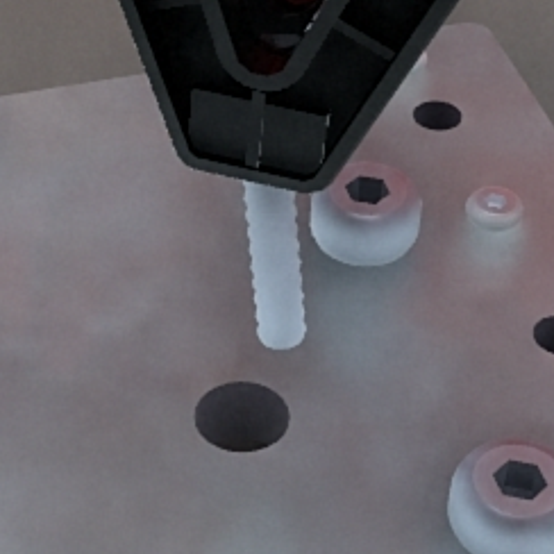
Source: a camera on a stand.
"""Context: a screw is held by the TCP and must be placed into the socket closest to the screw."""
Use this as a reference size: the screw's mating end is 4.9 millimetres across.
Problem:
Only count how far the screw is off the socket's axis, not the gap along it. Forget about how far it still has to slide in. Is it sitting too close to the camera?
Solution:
No
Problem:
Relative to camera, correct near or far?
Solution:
Near
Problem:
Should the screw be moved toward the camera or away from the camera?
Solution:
toward the camera
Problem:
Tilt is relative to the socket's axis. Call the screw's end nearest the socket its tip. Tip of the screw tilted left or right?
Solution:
Right
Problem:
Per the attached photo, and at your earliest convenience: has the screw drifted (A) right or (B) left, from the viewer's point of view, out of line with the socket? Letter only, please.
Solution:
A
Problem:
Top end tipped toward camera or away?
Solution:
away
